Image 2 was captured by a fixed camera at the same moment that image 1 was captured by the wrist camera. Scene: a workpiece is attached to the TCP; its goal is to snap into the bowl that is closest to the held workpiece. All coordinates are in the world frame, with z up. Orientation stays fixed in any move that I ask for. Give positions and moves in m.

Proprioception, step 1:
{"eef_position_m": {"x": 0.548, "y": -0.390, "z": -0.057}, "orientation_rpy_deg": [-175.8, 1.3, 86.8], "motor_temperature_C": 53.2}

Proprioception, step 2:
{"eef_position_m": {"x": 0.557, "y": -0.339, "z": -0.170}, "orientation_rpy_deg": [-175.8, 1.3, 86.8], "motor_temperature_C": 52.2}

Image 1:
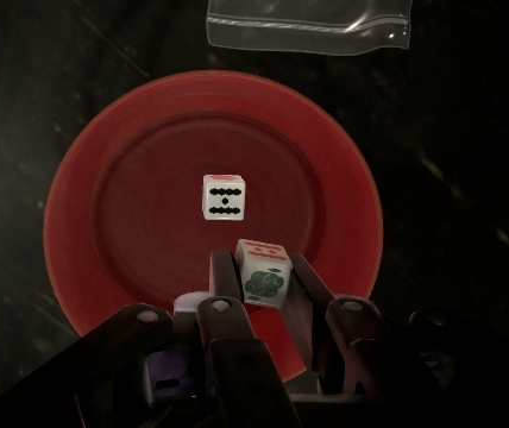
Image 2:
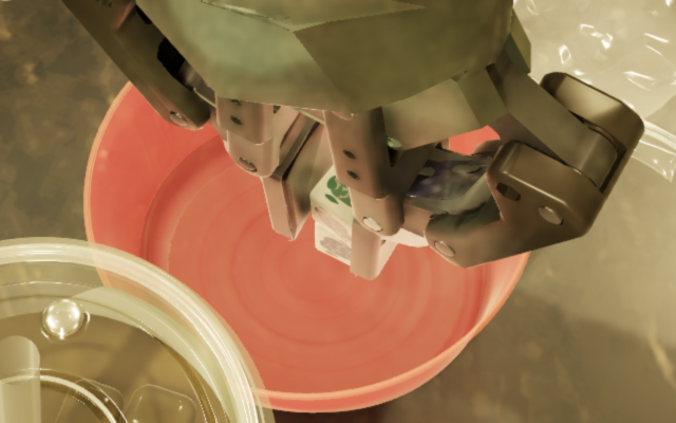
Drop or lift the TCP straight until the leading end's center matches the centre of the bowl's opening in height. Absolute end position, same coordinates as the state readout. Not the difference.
{"x": 0.557, "y": -0.339, "z": -0.175}
